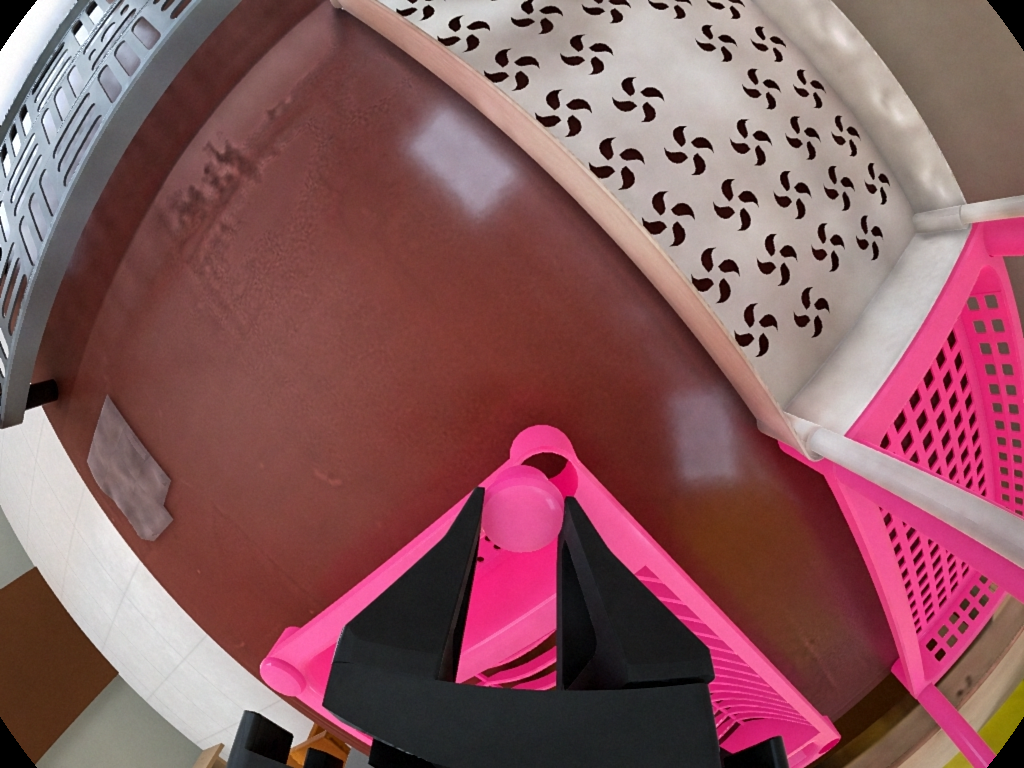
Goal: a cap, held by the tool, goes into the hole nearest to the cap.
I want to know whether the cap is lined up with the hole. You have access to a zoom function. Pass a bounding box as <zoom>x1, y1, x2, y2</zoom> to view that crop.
<zoom>410, 370, 590, 550</zoom>
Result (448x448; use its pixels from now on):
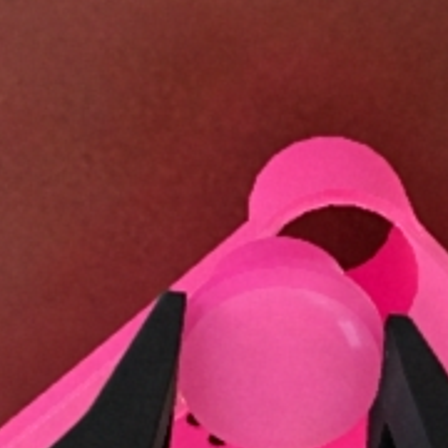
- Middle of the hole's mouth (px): (339, 278)
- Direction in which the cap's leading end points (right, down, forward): [0.00, -0.25, 0.97]
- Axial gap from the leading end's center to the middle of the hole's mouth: 2 mm
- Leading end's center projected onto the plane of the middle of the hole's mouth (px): (276, 297)
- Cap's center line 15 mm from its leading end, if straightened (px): (277, 347)
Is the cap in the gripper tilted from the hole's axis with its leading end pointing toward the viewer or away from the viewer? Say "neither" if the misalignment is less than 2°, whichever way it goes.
Toward
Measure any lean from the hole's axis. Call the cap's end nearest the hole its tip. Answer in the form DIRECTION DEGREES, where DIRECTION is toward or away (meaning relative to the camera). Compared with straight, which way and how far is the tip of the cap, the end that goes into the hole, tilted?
toward 5.0
